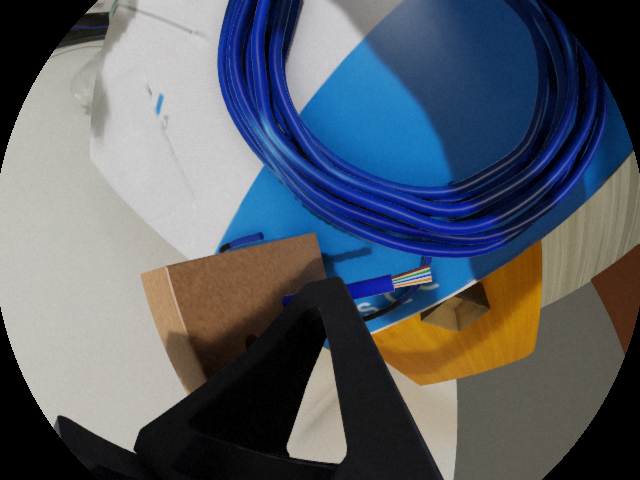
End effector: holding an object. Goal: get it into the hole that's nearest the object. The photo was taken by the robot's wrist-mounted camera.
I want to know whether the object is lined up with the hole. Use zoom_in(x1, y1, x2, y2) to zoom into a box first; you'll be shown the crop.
zoom_in(150, 210, 320, 380)
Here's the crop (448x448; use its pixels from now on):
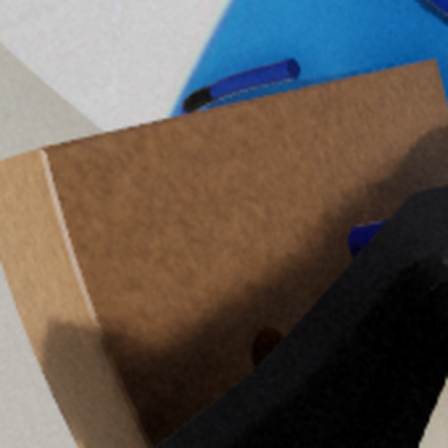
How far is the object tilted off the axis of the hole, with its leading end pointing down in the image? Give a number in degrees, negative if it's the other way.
4
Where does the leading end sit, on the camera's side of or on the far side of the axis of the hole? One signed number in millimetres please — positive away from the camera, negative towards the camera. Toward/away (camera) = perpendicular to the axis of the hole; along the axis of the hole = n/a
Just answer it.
5.2
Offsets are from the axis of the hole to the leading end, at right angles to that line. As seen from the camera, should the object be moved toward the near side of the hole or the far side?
near
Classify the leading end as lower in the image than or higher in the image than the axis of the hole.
Higher
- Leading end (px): (359, 244)
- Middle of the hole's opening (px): (269, 352)
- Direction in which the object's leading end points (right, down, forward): [-0.90, 0.26, 0.36]
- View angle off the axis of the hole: 45 deg
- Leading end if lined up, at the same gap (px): (341, 358)
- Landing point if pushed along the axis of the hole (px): (290, 249)
